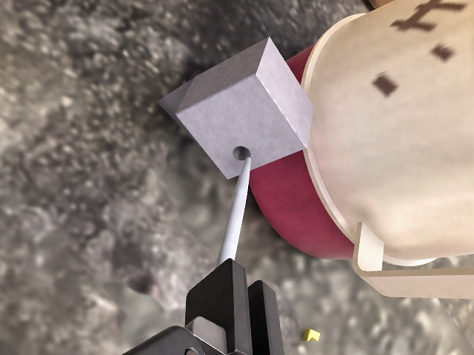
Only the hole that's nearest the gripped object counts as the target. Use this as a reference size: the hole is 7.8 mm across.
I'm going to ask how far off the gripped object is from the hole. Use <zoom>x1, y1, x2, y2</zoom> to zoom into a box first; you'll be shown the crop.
<zoom>210, 110, 310, 210</zoom>
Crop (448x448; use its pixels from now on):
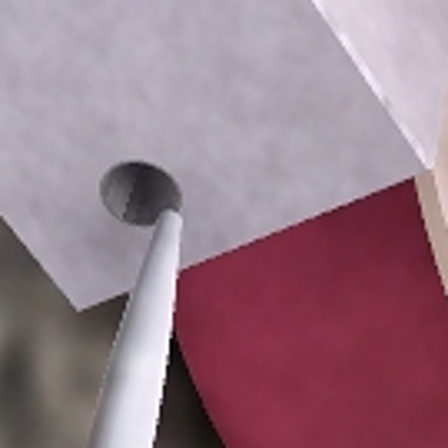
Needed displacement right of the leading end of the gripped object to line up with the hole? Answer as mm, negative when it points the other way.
-4
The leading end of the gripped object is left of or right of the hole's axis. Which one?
right
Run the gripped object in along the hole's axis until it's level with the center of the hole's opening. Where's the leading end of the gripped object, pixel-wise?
[175, 202]
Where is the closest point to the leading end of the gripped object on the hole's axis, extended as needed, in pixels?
[135, 211]
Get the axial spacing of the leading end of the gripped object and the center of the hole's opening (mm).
3
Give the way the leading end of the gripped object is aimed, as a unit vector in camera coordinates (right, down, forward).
[0.15, -0.64, 0.75]
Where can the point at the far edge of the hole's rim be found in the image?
[131, 223]
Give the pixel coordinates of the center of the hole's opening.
[140, 194]
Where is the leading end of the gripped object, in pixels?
[169, 219]
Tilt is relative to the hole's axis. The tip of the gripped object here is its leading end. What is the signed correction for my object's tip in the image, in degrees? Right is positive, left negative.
3°
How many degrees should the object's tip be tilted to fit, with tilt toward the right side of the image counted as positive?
3°
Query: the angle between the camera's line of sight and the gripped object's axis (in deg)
39
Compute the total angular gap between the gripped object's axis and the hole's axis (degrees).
3
